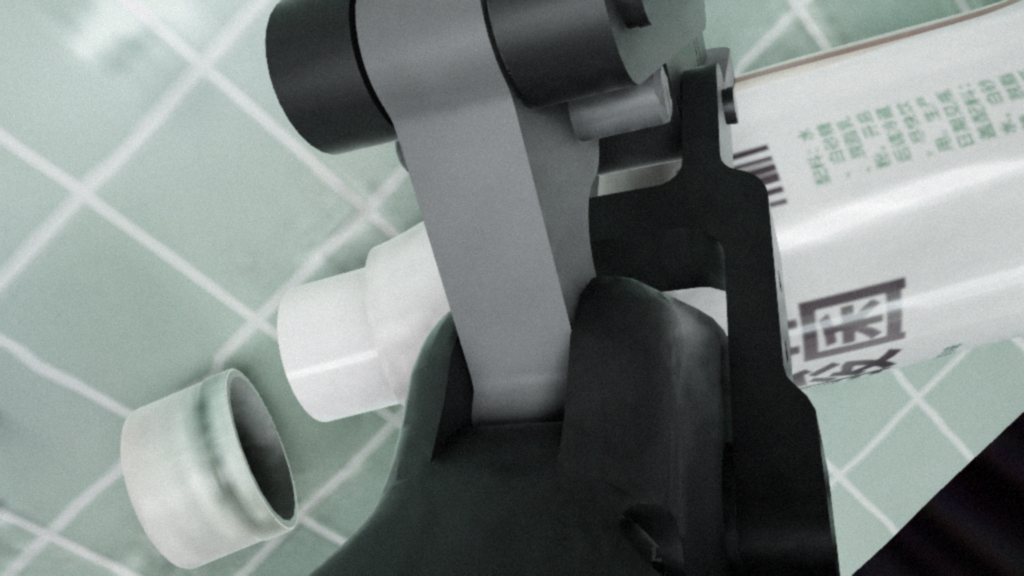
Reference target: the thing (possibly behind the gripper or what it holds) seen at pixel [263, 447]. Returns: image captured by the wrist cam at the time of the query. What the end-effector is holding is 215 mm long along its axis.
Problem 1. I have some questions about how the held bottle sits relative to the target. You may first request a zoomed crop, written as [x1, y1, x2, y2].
[20, 66, 530, 576]
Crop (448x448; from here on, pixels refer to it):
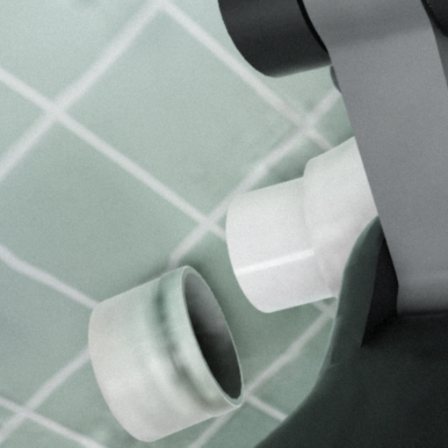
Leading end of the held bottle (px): [257, 252]
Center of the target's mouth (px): [214, 335]
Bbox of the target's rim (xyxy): [184, 272, 241, 399]
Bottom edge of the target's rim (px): [239, 397]
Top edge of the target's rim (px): [189, 272]
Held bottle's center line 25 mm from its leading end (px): [351, 227]
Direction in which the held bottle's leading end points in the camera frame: [-0.96, 0.26, 0.14]
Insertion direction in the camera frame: [-0.92, 0.37, -0.13]
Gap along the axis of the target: 17.9 mm
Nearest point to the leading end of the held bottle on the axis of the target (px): [281, 307]

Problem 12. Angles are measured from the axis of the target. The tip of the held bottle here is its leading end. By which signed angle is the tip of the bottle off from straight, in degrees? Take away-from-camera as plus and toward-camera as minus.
+15.7°

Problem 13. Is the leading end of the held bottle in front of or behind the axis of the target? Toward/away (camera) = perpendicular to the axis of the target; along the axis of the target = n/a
In front

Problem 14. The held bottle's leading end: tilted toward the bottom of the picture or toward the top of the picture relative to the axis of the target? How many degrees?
Up, 7.3°

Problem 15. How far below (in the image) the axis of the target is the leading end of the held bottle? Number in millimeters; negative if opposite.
-15.0

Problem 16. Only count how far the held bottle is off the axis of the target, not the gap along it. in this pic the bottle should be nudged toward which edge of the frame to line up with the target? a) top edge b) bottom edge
b
